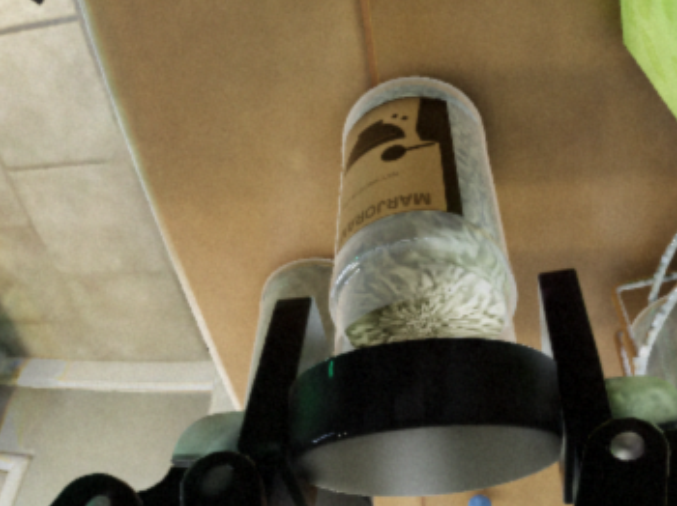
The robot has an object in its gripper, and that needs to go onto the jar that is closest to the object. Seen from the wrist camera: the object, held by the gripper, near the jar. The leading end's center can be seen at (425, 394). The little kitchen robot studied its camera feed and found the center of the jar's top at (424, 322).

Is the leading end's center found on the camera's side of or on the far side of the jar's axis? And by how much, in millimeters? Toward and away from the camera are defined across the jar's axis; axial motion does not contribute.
25 mm to the camera's side
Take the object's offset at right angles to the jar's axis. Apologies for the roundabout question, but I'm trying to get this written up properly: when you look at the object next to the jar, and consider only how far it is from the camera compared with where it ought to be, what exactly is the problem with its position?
It's too close to the camera
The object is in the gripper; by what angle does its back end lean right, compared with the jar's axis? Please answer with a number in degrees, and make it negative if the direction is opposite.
1
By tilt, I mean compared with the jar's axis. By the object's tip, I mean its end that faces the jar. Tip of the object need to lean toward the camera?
No
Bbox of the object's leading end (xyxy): [289, 336, 560, 435]
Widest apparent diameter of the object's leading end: 272 px
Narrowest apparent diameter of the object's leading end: 97 px
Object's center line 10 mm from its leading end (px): (429, 451)
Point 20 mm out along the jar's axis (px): (427, 394)
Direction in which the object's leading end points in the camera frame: [-0.01, -0.75, 0.66]
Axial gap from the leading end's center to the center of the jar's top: 38 mm
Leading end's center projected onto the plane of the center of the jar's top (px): (418, 241)
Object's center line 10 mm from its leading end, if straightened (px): (427, 445)
